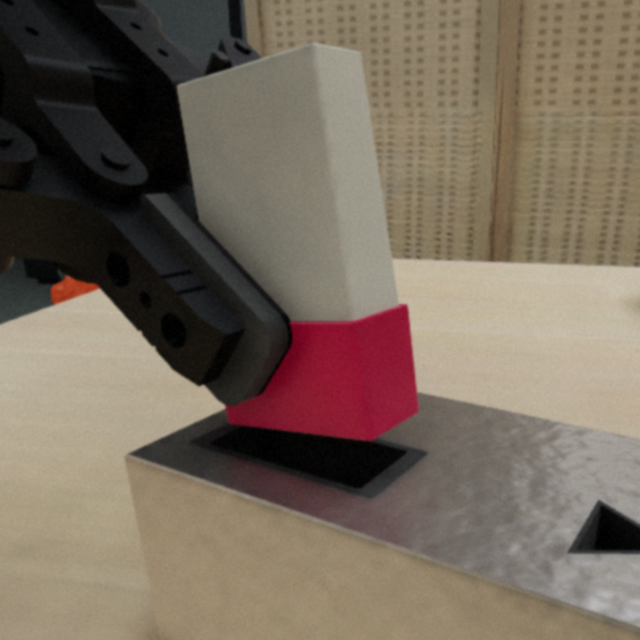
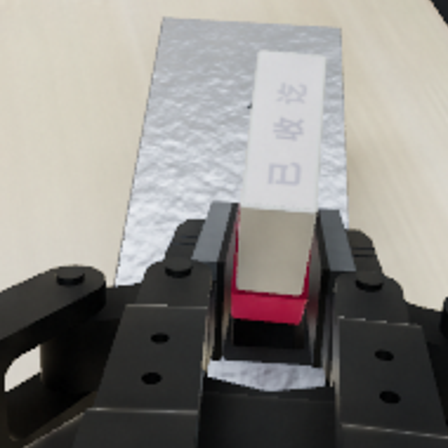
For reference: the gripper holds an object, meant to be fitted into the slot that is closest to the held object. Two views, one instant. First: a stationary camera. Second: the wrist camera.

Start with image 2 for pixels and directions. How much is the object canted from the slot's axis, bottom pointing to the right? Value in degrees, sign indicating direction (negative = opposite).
0

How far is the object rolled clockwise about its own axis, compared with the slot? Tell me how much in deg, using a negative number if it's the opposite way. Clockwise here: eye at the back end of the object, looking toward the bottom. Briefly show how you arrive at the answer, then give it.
Across its bottom, its midline runs from [239, 247] to [304, 254]
Matched to the slot, that would run from [238, 249] to [304, 252]
So it's rolled about 3° clockwise
Final answer: 3

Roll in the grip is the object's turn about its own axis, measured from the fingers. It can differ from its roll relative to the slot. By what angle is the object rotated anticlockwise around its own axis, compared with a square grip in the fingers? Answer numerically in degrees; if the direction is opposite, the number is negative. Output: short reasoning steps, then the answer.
Across its bottom, its midline runs from [239, 247] to [304, 254]
Square in the fingers, that would run from [239, 248] to [304, 253]
So it's rolled about 2° clockwise
Final answer: -2

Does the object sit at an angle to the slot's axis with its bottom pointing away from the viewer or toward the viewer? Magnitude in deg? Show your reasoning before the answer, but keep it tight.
If it were straight, the object would be seen about 29° from end-on
It's seen about 20° from end-on
Its back end leans 29 - 20 = 9° toward the viewer, so its bottom points away from the viewer
Final answer: Away, 9 degrees

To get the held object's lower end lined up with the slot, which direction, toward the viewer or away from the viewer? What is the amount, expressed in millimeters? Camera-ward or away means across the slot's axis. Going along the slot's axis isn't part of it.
Toward, 4.1 mm

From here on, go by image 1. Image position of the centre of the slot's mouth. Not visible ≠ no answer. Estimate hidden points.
[307, 447]

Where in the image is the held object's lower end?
[321, 418]

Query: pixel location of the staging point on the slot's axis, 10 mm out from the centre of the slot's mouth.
[304, 404]

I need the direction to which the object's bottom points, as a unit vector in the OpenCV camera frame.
[0.11, 0.93, 0.34]

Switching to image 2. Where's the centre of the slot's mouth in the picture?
[270, 277]

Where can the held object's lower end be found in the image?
[271, 251]

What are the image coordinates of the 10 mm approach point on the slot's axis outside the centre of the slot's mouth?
[272, 260]

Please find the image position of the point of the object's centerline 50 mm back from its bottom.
[281, 164]

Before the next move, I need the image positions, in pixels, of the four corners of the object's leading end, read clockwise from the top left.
[246, 183], [309, 189], [299, 325], [231, 317]

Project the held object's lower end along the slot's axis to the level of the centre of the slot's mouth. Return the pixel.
[270, 264]

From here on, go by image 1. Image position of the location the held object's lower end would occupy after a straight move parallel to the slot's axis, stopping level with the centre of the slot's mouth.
[322, 451]
